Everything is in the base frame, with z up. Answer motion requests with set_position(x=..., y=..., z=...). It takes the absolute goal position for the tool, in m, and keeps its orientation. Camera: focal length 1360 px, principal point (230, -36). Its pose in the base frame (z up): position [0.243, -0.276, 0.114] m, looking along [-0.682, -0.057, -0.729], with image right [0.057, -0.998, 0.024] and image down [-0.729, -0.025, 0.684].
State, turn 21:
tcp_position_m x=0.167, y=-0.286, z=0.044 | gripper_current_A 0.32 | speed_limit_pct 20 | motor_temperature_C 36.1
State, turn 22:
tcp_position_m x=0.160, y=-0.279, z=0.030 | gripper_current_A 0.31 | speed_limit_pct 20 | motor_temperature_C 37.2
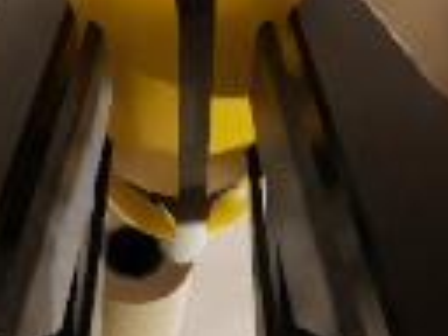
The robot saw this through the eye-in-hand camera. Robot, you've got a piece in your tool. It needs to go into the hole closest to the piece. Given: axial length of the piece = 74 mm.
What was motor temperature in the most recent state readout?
37.2 C
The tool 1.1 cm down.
set_position(x=0.160, y=-0.279, z=0.019)
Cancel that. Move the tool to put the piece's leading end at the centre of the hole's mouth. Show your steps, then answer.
Now at x=0.160, y=-0.279, z=0.030
Move by x=-0.001, y=0.006, z=0.000
x: 0.160 - 0.001 = 0.159
y: -0.279 + 0.006 = -0.273
z: 0.030 + 0.000 = 0.030
Final answer: set_position(x=0.159, y=-0.273, z=0.030)
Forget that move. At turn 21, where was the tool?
x=0.167, y=-0.286, z=0.044
